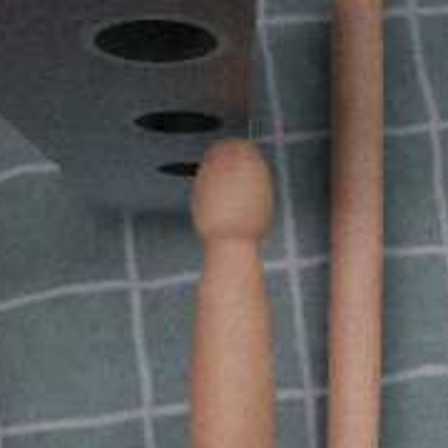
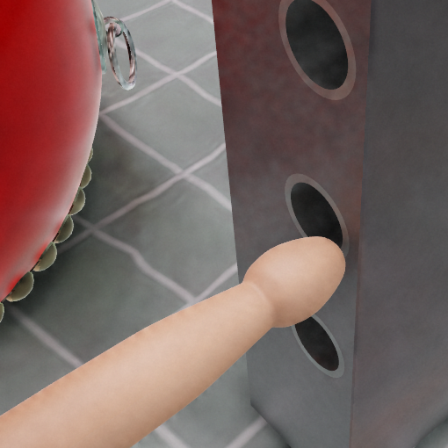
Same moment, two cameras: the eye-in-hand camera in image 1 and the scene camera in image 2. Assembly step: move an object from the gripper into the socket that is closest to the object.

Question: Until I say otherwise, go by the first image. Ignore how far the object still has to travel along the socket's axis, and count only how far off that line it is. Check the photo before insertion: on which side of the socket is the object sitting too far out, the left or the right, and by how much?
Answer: The right, 9.5 mm
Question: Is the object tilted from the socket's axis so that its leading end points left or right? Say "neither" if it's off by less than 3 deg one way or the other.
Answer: neither
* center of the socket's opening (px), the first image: (179, 122)
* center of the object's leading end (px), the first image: (232, 138)
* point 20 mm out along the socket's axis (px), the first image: (175, 233)
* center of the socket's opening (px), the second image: (316, 218)
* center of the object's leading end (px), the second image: (336, 251)
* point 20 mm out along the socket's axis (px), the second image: (231, 268)
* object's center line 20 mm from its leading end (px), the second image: (252, 308)
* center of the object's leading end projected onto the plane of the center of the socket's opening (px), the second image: (348, 244)
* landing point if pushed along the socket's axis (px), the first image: (233, 123)
